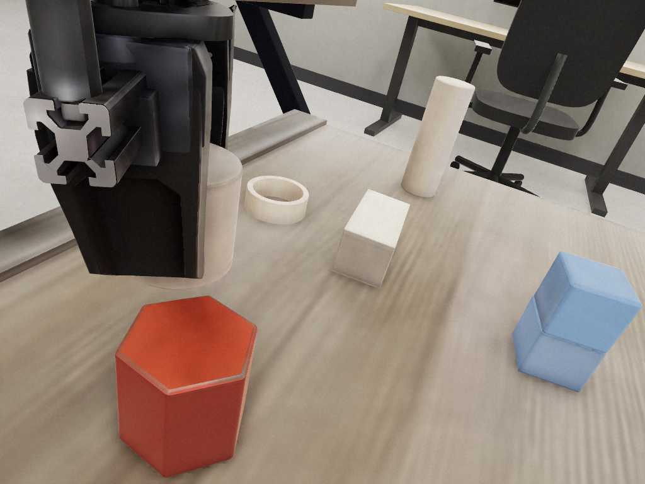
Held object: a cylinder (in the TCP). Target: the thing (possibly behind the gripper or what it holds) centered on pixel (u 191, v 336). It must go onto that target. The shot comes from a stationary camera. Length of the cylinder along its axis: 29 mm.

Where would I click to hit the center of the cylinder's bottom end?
(178, 258)
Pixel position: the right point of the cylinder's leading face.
(232, 260)
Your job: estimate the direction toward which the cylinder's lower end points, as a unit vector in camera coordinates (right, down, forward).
[-0.19, 0.84, 0.51]
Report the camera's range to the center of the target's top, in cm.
14.5 cm
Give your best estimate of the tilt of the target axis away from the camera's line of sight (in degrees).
45°
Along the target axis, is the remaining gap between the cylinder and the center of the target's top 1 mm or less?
No
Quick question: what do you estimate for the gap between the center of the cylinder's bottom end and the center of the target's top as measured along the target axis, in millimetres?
26.8 mm
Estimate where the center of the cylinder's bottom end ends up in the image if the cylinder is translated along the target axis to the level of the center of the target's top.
(175, 330)
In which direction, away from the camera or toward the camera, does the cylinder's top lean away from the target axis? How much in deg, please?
0°
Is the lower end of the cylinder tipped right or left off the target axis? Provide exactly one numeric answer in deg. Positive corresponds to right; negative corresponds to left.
1
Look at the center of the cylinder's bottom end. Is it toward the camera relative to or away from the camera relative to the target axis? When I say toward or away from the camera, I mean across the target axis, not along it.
Away
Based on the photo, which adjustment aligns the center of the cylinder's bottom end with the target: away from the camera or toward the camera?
Toward
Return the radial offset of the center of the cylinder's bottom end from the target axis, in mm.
5.6 mm
